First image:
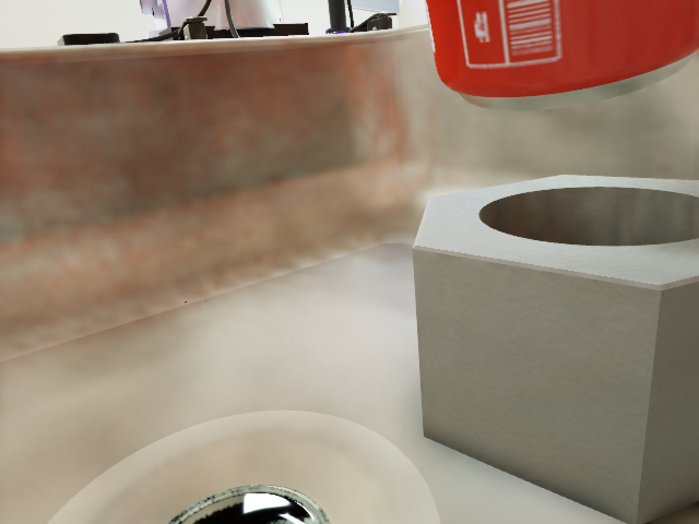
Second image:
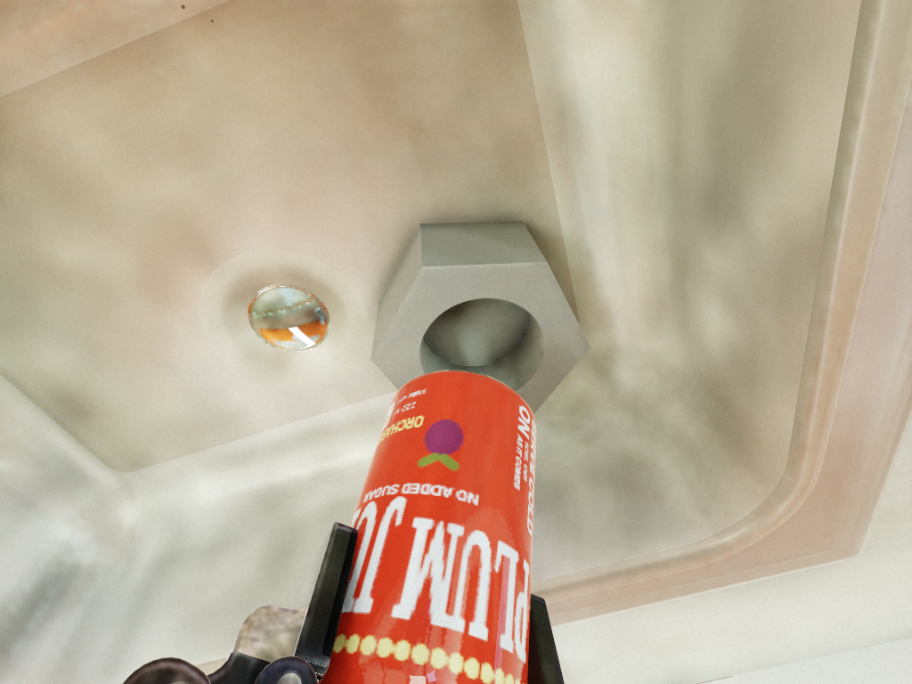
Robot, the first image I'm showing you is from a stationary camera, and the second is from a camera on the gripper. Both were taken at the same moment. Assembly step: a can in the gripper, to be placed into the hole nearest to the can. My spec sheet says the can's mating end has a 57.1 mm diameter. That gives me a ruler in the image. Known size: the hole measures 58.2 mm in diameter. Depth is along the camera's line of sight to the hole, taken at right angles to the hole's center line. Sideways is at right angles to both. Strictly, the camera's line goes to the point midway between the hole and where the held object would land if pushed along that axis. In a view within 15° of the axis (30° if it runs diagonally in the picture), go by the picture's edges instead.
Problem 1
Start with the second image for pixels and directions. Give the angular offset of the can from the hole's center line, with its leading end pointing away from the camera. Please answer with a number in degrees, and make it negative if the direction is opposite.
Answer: -7.6
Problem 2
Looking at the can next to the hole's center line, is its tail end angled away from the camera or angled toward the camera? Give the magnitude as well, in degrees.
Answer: Away, 7.6°
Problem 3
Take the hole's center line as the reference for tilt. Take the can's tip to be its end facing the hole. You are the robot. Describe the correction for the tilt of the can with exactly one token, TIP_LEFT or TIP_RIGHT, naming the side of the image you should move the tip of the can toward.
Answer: TIP_LEFT
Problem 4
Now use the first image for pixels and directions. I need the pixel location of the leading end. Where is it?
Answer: (567, 70)
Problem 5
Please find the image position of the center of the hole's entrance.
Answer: (594, 210)
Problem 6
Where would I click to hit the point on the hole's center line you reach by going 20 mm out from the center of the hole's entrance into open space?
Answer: (599, 131)
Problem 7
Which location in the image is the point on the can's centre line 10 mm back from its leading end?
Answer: (565, 24)
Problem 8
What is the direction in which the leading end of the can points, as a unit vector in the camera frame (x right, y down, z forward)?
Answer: [0.27, 0.81, 0.52]
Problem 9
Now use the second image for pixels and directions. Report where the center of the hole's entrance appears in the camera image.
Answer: (482, 353)
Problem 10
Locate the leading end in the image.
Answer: (464, 410)
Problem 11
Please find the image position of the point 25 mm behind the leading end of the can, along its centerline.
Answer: (454, 465)
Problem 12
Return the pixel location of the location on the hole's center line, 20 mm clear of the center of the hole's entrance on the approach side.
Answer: (488, 381)
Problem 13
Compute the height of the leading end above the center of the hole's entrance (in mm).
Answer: 35 mm
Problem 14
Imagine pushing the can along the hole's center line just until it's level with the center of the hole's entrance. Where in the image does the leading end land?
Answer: (457, 358)
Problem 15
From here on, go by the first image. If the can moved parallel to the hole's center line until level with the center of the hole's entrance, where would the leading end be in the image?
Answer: (561, 219)
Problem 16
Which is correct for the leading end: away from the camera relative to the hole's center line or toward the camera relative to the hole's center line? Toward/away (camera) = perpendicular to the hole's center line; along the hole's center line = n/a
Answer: Toward
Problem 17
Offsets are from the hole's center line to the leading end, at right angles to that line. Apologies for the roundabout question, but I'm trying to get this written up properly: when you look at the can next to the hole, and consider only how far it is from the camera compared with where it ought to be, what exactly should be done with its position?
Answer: Move it farther from the camera
